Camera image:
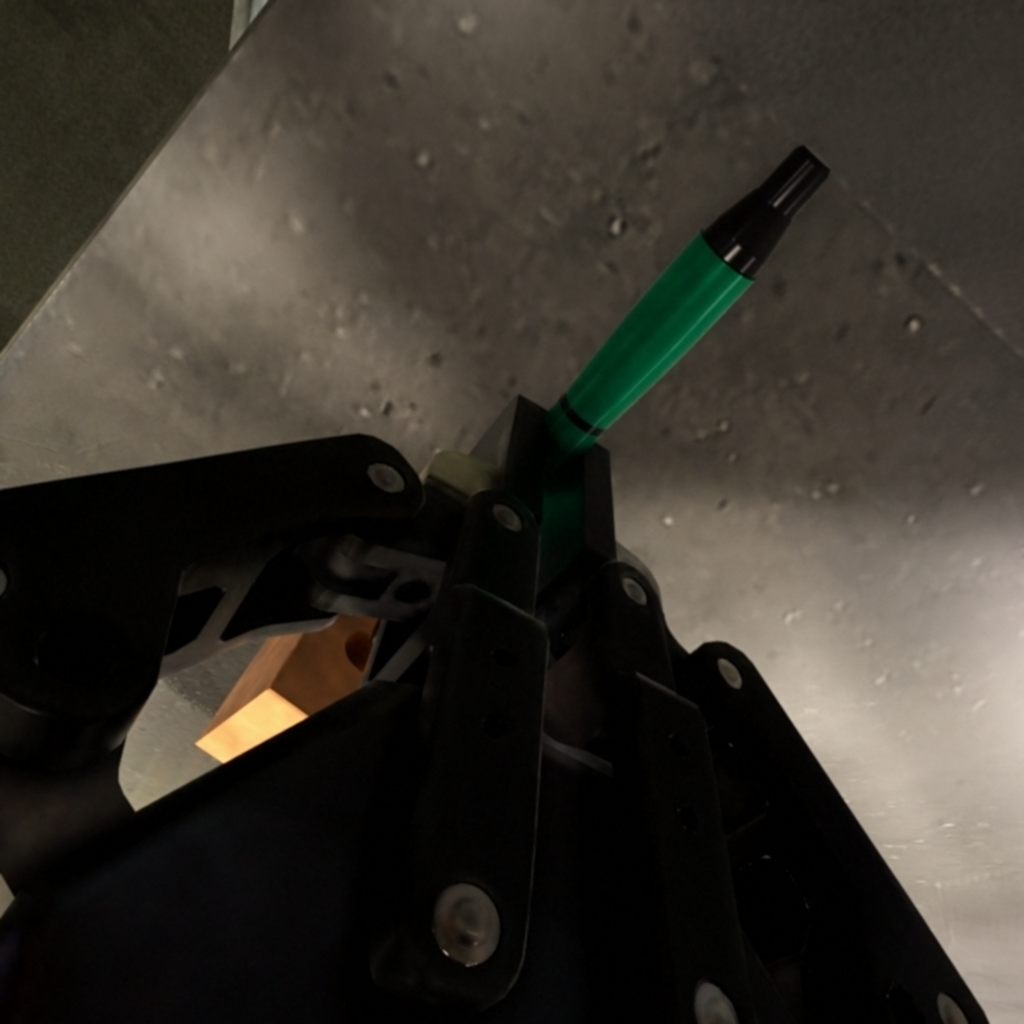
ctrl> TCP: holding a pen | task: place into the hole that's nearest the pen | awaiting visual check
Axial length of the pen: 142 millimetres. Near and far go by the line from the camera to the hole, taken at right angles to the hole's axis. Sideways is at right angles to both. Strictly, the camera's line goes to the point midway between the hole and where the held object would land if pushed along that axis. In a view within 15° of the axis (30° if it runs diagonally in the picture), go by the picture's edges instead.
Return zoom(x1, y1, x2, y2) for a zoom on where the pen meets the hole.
zoom(310, 600, 410, 700)
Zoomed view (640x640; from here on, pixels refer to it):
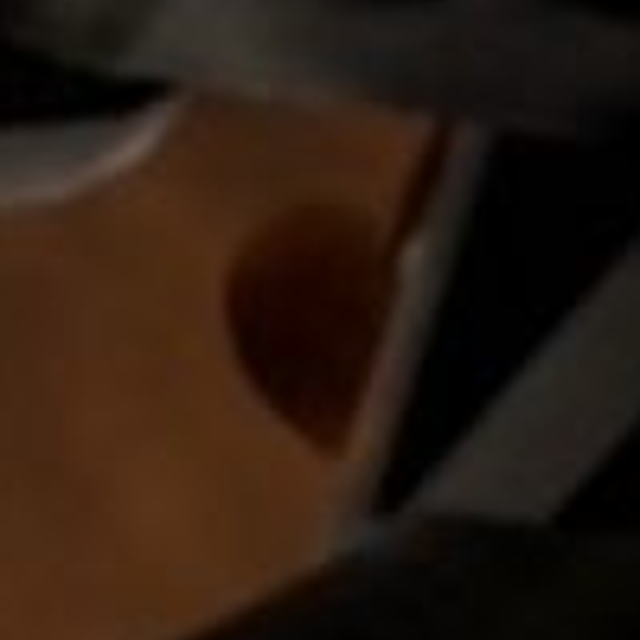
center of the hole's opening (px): (342, 331)
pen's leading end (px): (416, 265)
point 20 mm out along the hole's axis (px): (635, 124)
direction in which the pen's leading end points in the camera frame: [-0.55, 0.59, 0.59]
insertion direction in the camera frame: [-0.66, 0.49, 0.57]
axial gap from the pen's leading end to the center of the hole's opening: 2.5 mm
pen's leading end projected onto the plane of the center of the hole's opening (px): (381, 289)
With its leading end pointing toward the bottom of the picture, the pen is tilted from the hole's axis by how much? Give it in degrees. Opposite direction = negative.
8
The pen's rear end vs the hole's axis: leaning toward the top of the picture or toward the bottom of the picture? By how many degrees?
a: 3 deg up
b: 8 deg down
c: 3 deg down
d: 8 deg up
d
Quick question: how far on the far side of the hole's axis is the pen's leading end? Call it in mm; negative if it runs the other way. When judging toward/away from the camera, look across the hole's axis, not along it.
2.9
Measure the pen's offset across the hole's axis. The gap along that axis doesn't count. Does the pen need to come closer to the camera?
Yes.
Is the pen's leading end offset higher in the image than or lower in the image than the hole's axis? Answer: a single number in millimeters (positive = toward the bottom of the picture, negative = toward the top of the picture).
-0.4
